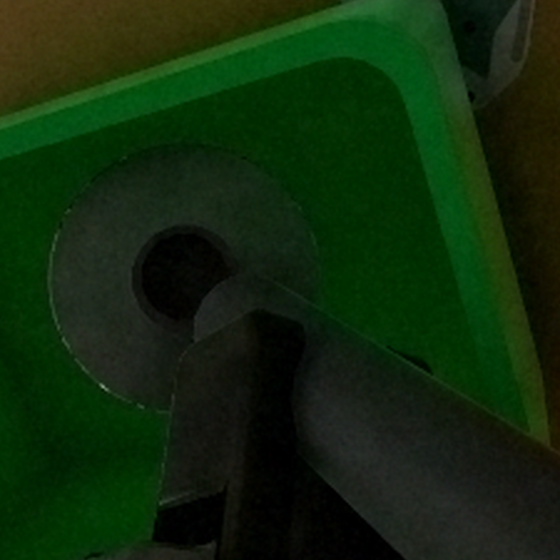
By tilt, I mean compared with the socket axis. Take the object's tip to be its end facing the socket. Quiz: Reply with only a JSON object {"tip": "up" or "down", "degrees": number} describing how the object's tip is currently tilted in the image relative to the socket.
{"tip": "up", "degrees": 13}

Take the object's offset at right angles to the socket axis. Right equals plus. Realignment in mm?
-8 mm

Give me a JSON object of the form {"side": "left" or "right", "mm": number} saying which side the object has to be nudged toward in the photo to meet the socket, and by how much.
{"side": "left", "mm": 8}

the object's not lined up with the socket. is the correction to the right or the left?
to the left

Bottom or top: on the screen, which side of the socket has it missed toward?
bottom

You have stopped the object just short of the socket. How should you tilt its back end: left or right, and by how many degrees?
Left, 18°

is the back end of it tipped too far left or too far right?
right

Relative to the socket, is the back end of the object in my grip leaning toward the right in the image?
Yes
